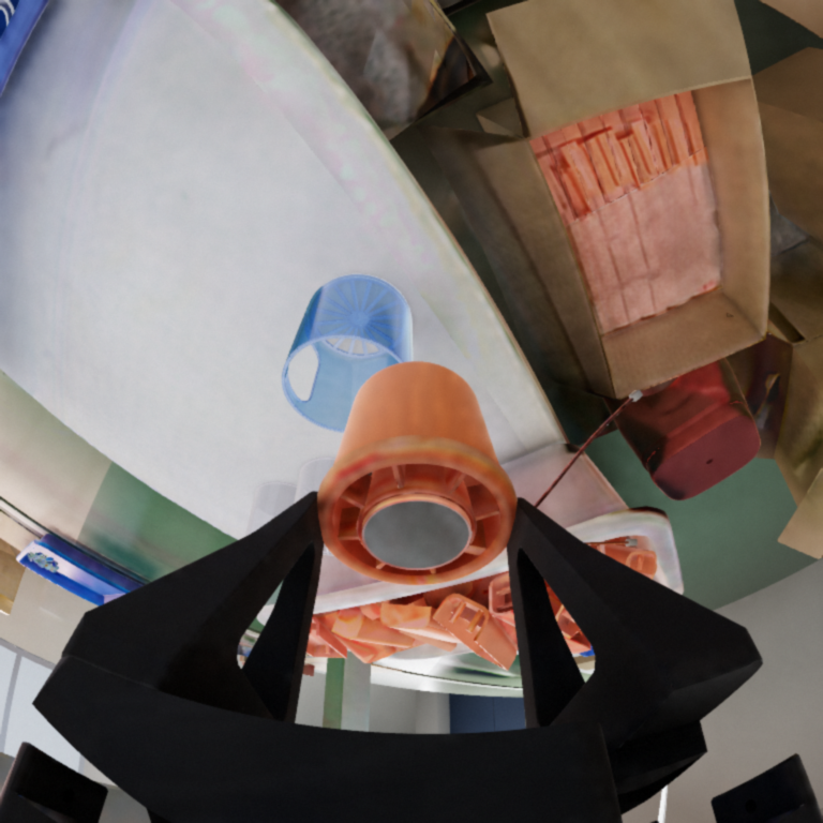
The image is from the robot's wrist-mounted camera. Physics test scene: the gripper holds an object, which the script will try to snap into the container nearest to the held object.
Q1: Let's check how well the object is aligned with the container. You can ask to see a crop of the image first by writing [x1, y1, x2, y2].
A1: [190, 250, 590, 650]
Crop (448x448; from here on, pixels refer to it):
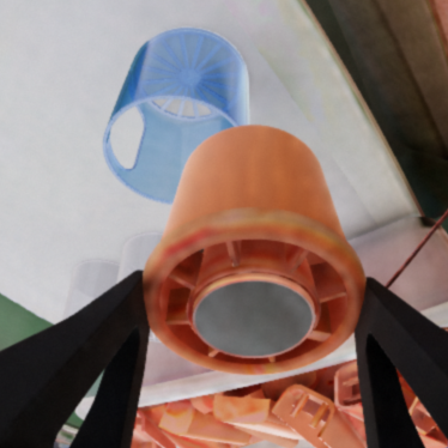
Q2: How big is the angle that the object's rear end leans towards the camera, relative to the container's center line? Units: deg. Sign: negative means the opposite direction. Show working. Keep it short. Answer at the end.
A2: If it were straight, the object would be seen about 47° from end-on
It's seen about 33° from end-on
Its rear end leans 47 - 33 = 14° nearer to the camera, so its leading end points further from the camera
Answer: 14
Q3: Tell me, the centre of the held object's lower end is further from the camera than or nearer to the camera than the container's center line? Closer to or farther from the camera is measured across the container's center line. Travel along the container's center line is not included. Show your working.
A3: Leading end at (252, 189), container at (175, 156)
Gap along the axis ≈ 17.1 mm
Pushed straight in, it lands at (252, 155)
Its miss has a component of 7.4 px nearer to the camera
Scale that way ≈ 1.97 px/mm
Offset = 7.4 / 1.97 = 3.8 mm
Answer: nearer
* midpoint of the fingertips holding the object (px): (253, 294)
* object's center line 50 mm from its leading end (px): (253, 296)
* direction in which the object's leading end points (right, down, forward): [0.00, -0.53, 0.85]
